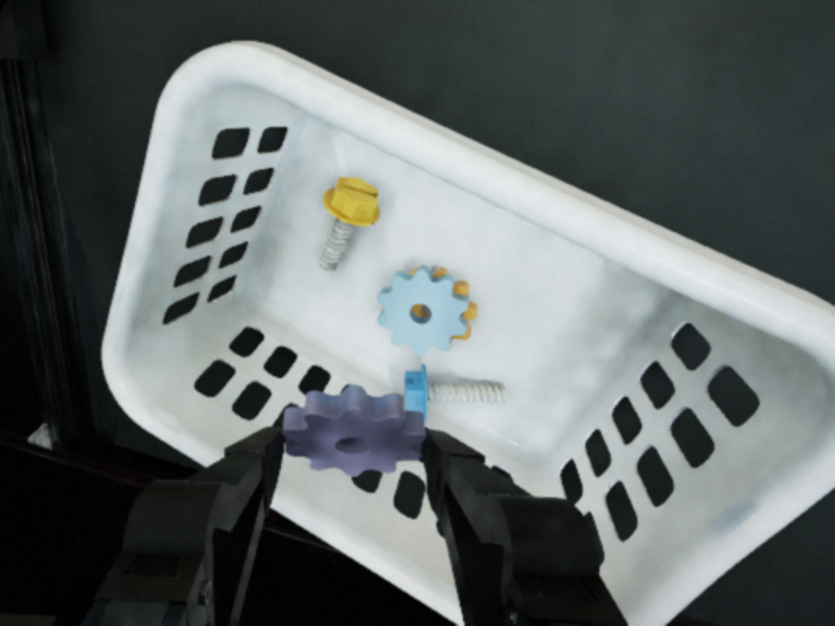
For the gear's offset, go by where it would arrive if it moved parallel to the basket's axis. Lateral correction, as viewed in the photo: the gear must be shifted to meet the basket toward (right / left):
Right

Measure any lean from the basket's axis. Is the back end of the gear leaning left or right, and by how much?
Right, 21°

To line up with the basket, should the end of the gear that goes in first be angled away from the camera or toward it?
away

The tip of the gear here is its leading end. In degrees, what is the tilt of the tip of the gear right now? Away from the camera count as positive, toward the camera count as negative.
-20°

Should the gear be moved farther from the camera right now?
No

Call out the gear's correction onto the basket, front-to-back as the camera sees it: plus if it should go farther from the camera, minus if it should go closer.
-6.7 mm

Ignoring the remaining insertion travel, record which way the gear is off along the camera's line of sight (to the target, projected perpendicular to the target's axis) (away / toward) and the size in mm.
Away, 6.7 mm
